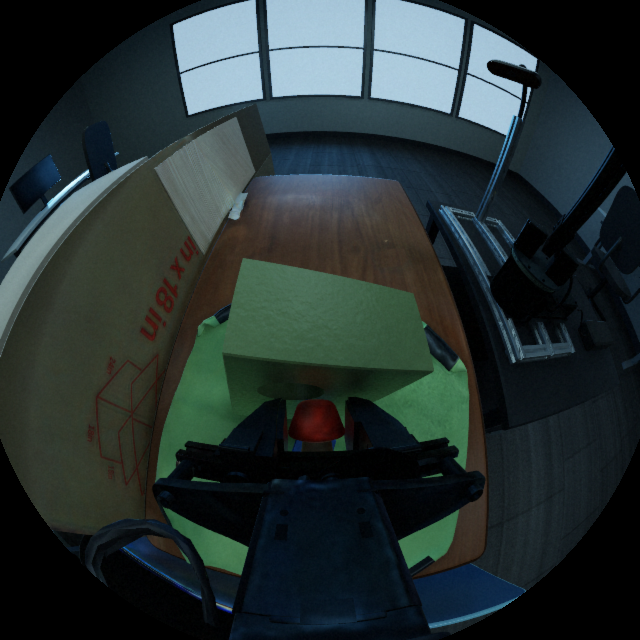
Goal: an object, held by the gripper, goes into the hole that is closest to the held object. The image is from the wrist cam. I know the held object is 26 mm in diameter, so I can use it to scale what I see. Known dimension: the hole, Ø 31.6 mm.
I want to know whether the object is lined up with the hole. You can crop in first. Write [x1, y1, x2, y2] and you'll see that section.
[220, 340, 410, 530]
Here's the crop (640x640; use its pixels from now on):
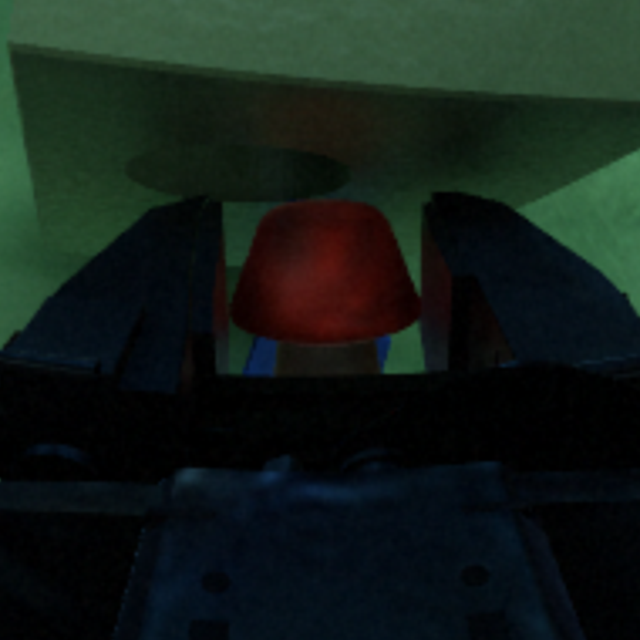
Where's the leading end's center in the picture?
[323, 199]
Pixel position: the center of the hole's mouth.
[238, 177]
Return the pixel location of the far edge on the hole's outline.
[243, 202]
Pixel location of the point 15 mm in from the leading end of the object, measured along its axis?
[325, 306]
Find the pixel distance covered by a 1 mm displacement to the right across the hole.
7.2
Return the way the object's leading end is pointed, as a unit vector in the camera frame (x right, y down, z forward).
[-0.02, -0.96, 0.28]
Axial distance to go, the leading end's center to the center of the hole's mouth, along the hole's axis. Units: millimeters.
3.3 mm
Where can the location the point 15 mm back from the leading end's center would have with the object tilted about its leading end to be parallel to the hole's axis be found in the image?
[325, 308]
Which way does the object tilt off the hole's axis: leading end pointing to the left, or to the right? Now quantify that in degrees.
Left, 0.6°
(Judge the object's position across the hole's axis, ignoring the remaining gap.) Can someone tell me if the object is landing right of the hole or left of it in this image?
It's landing right of it.
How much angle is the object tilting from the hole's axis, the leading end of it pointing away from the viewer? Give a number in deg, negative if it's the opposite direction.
-15.8
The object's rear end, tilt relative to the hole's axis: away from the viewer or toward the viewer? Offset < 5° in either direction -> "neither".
Away
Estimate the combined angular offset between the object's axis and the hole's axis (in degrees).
15.8°
